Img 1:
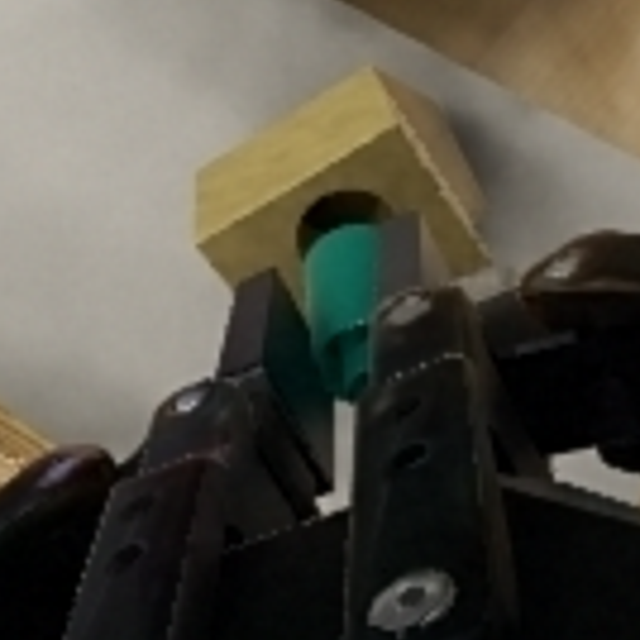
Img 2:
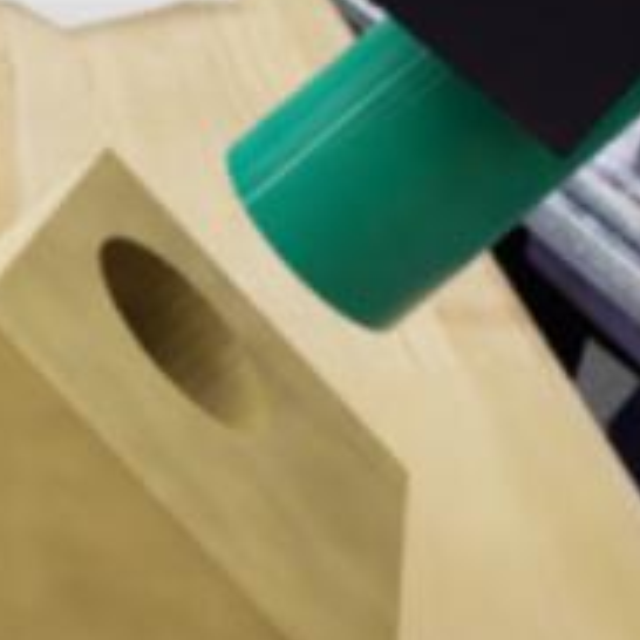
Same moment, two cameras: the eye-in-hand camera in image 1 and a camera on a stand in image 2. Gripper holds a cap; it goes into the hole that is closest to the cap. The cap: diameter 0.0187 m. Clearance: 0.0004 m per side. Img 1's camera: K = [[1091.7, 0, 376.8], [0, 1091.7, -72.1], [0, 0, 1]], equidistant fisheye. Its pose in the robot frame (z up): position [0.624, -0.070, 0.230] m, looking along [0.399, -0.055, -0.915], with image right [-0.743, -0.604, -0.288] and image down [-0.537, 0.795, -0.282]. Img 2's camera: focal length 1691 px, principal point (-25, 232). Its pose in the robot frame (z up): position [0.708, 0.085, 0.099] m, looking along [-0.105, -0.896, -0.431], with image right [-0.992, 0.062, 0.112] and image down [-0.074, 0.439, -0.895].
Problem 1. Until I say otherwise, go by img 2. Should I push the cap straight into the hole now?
No. Swing the cap's tail end 4° further from the camera, pivoting on its leading end. Then slide it straight in.
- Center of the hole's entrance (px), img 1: (348, 236)
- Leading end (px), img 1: (357, 271)
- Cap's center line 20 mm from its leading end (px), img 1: (365, 330)
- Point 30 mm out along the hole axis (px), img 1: (370, 318)
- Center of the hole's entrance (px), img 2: (185, 332)
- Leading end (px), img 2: (312, 236)
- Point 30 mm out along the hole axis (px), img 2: (485, 88)
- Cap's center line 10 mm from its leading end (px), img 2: (410, 152)
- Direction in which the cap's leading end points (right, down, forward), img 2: [-0.65, 0.62, 0.44]
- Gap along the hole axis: 1.30 cm
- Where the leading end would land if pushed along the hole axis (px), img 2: (188, 336)
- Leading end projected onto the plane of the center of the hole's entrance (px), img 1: (348, 238)
